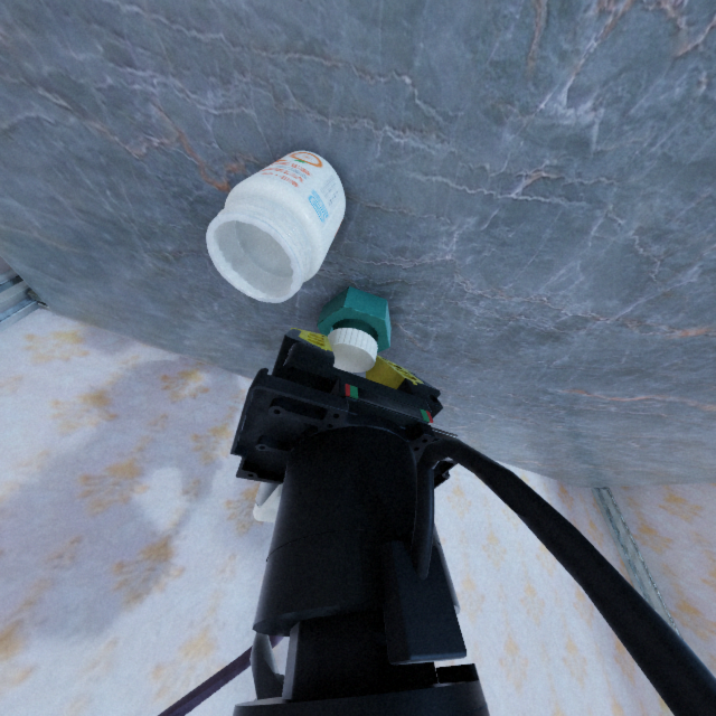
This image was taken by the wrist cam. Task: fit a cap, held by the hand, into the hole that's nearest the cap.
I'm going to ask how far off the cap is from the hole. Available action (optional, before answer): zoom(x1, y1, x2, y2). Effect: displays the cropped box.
zoom(310, 270, 430, 390)
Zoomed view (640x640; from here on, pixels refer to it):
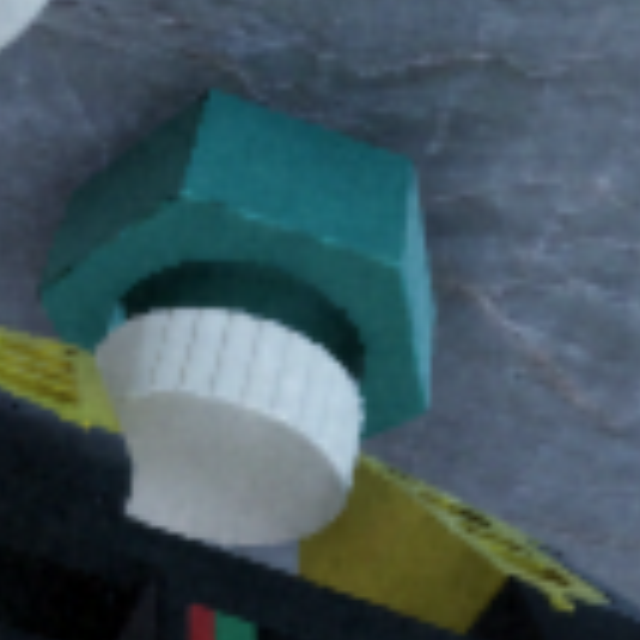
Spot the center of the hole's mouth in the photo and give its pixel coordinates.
(236,355)
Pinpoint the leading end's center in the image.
(226,397)
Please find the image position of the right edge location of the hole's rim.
(362,381)
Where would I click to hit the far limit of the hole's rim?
(220,433)
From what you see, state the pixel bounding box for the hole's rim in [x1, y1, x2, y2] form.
[110, 259, 364, 436]
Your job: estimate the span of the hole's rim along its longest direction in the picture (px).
257 px
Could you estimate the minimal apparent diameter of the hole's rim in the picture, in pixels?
172 px
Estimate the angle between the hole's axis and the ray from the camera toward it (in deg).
47.7°
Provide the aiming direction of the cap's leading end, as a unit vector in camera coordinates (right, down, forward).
[0.18, -0.83, 0.53]
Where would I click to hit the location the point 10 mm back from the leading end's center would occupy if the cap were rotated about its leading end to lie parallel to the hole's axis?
(216,447)
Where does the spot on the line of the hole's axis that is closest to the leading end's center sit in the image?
(222,425)
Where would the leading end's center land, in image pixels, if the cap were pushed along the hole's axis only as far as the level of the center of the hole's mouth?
(241,327)
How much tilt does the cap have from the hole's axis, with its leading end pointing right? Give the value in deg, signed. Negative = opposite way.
+1.6
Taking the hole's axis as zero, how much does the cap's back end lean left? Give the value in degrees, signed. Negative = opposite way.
+1.6
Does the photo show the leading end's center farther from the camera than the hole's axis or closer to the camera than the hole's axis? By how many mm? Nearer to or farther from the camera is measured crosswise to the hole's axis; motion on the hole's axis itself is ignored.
Closer, 6.9 mm
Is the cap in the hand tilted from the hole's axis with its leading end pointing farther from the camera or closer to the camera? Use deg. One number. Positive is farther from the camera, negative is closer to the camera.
-5.4
